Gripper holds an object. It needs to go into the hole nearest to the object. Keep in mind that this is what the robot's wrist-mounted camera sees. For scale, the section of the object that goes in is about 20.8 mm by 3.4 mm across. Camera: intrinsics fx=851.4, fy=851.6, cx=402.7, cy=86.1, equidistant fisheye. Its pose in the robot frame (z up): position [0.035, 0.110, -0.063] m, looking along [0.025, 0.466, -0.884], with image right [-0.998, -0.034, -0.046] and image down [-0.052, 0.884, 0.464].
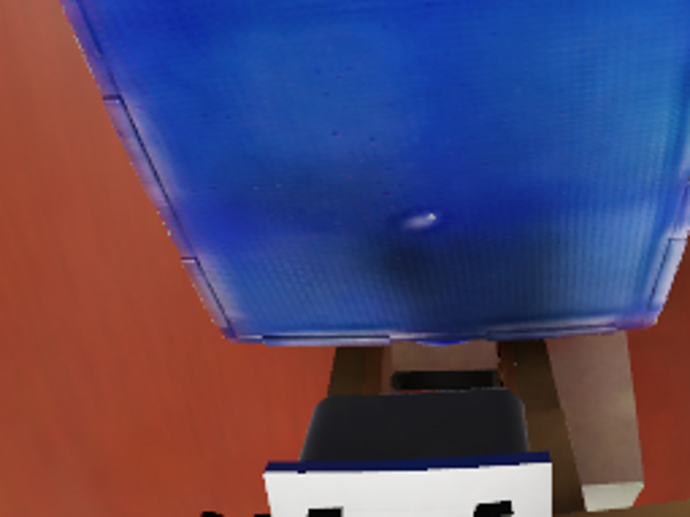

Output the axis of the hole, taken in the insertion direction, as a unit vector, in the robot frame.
[-0.09, 0.95, -0.31]
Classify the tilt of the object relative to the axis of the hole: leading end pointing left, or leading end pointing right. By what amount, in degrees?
0°
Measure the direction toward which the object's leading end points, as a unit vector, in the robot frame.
[-0.09, 0.94, -0.33]
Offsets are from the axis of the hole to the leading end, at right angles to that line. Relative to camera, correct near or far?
Near
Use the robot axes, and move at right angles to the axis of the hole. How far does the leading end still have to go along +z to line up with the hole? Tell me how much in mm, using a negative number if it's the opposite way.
2
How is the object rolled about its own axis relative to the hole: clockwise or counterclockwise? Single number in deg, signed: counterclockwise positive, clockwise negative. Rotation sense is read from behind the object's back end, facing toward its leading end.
1
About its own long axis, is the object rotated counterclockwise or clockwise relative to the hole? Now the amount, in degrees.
Counterclockwise, 1°
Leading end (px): (444, 339)
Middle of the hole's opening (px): (447, 380)
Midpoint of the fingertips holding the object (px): (441, 301)
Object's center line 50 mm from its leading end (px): (433, 194)
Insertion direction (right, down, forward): [0.08, 0.70, 0.71]
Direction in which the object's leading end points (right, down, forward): [0.07, 0.69, 0.72]
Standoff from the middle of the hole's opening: 16 mm
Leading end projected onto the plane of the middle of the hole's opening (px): (446, 373)
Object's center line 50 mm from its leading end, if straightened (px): (431, 190)
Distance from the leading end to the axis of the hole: 2 mm
